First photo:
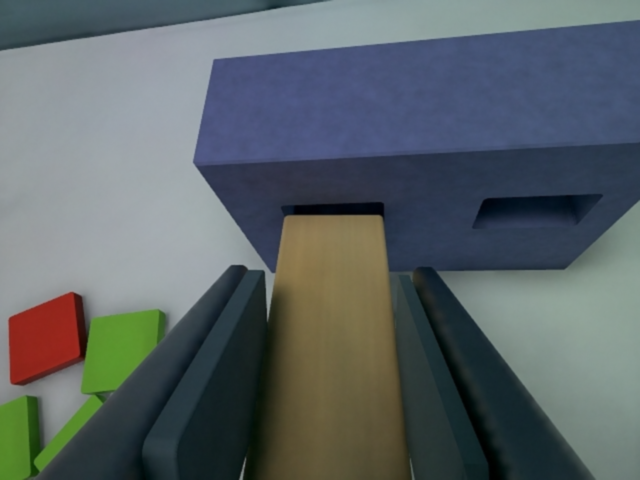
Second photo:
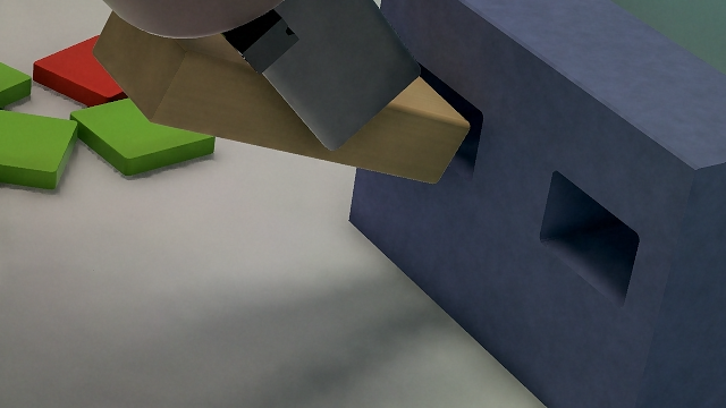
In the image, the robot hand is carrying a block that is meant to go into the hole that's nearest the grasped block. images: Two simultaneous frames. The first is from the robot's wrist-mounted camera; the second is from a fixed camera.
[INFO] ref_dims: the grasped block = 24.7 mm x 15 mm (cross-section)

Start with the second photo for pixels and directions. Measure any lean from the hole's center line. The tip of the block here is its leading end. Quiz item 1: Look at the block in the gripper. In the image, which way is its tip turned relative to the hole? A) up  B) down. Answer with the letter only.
B
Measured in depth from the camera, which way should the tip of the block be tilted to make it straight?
Toward the camera
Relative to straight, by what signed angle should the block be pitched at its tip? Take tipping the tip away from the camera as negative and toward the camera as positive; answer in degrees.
+15.2°
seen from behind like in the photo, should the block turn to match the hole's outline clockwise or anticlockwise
anticlockwise
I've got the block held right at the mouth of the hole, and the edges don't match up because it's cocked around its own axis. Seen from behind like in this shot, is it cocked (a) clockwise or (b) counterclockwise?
a
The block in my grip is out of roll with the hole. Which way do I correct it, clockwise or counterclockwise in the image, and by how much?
Counterclockwise, by 5.2°.
